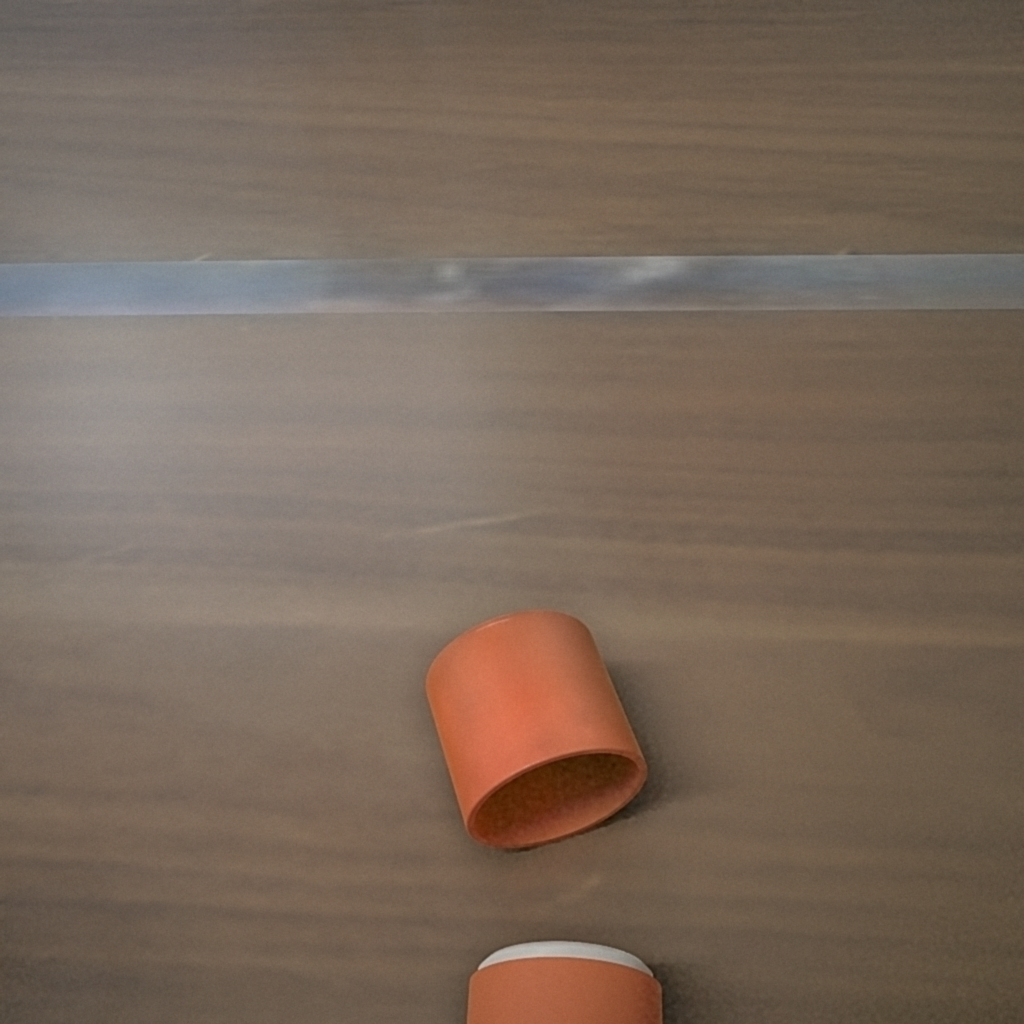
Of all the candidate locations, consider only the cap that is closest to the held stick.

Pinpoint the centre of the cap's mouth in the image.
(558, 800)

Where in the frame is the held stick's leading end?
(565, 967)

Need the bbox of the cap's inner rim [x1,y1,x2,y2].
[474, 753, 640, 844]

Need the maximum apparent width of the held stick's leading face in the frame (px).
174

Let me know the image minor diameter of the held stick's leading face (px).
54

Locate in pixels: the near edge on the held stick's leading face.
(554, 938)

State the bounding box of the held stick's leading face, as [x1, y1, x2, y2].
[478, 938, 653, 992]

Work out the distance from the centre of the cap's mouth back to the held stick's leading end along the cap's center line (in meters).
0.023

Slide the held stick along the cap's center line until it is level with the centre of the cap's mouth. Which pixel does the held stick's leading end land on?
(514, 813)

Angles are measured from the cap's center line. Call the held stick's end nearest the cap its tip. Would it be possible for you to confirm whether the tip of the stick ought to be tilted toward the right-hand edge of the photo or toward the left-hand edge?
It ought to be tilted toward the left-hand edge.

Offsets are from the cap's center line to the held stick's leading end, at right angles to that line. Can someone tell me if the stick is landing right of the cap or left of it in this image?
It's landing left of it.

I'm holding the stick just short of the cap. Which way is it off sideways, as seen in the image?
Left.
